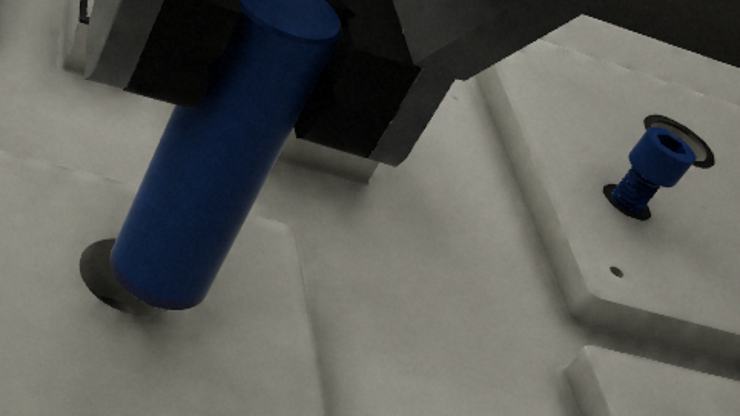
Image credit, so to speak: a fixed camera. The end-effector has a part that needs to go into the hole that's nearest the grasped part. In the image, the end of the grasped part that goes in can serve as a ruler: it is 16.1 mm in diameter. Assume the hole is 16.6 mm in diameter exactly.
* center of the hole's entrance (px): (130, 275)
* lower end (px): (158, 273)
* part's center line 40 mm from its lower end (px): (259, 67)
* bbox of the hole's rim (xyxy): [80, 238, 179, 314]
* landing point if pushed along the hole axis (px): (141, 309)
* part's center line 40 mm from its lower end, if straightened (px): (259, 67)
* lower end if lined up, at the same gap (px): (147, 239)
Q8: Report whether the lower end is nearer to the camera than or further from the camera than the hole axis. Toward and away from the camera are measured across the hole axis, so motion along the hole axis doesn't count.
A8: nearer
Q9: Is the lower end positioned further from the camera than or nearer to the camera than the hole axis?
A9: nearer
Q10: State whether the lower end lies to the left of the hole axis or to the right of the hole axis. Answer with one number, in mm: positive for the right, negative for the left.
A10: 3.9
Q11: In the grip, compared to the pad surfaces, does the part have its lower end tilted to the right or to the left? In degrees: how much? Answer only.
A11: 0 degrees
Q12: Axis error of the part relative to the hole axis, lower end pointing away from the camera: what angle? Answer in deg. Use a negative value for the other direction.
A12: 0
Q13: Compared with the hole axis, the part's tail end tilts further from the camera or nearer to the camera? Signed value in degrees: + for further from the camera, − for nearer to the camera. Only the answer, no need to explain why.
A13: 0
